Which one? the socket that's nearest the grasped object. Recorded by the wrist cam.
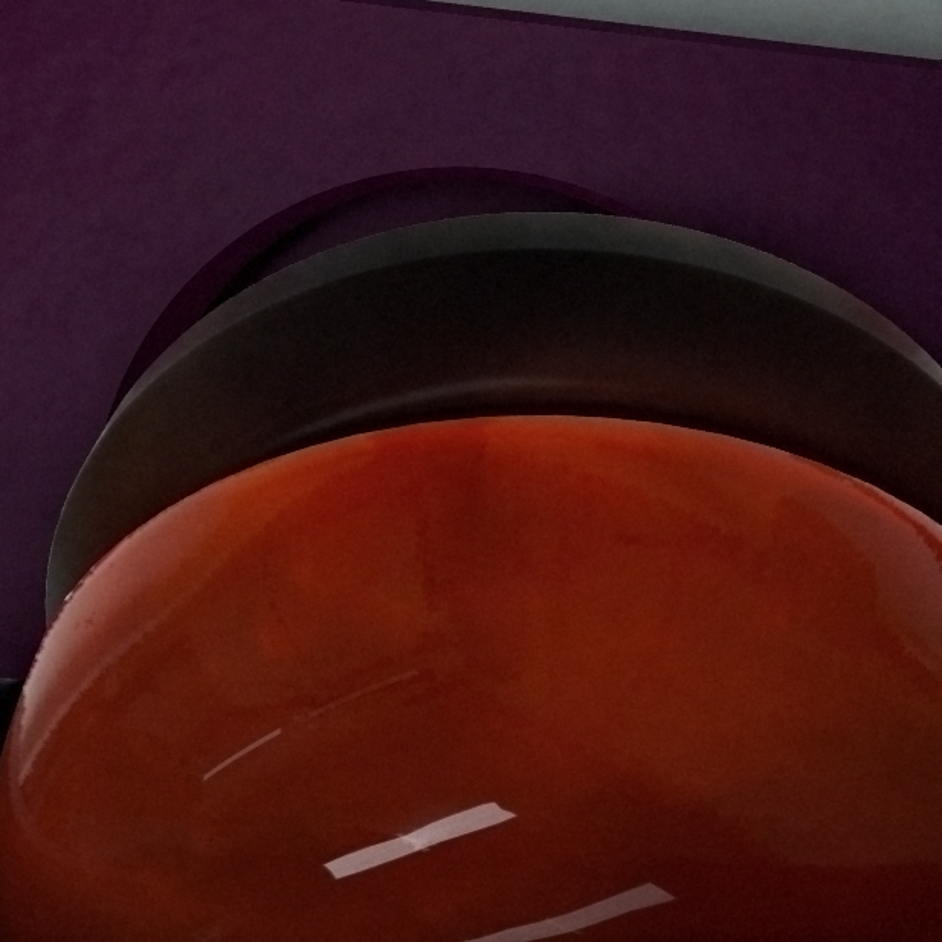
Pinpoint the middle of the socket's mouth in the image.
(456, 551)
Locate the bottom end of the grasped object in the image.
(531, 643)
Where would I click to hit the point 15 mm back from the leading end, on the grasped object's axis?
(531, 806)
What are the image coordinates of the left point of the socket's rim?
(91, 512)
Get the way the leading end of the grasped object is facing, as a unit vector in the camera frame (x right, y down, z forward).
[0.06, -0.58, 0.81]
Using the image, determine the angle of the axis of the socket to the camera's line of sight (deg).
16
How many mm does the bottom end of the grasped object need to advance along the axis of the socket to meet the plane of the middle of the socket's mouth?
23 mm
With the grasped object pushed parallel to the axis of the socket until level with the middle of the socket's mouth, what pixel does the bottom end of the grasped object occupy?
(529, 560)
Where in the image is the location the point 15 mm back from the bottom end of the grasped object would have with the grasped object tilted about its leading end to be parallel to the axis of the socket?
(533, 726)
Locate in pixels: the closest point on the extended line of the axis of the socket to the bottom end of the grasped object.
(437, 632)
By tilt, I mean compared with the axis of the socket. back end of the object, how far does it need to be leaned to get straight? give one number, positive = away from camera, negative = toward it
-25°
